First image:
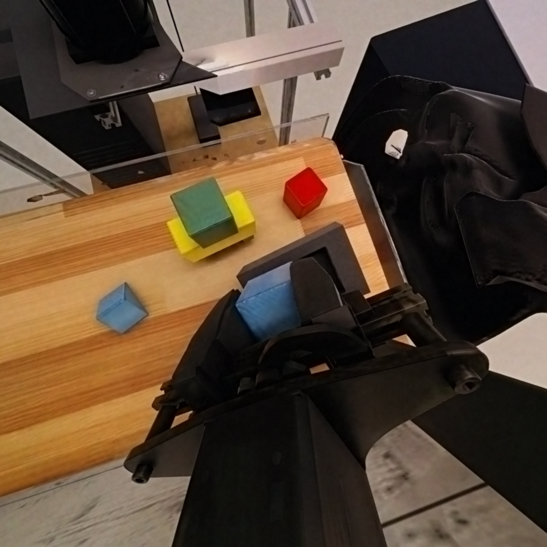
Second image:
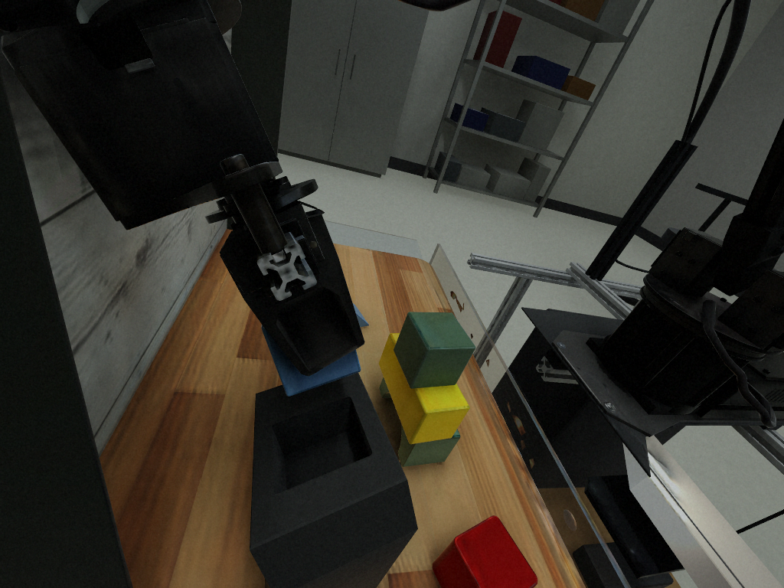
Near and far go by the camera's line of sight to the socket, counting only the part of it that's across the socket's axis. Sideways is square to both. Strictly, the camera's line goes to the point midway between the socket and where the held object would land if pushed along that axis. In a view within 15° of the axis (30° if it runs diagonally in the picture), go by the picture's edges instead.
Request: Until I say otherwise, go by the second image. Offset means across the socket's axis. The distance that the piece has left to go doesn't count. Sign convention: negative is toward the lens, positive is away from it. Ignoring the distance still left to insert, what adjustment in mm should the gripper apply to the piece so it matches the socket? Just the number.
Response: -17.2

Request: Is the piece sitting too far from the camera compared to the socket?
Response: Yes

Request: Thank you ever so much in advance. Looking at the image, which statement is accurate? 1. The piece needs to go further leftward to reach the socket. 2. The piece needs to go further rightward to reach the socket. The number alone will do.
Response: 1

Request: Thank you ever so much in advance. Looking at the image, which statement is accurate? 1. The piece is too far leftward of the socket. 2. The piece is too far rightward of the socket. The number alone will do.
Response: 2

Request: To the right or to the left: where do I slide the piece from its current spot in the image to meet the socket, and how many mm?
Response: To the left, 9.3 mm
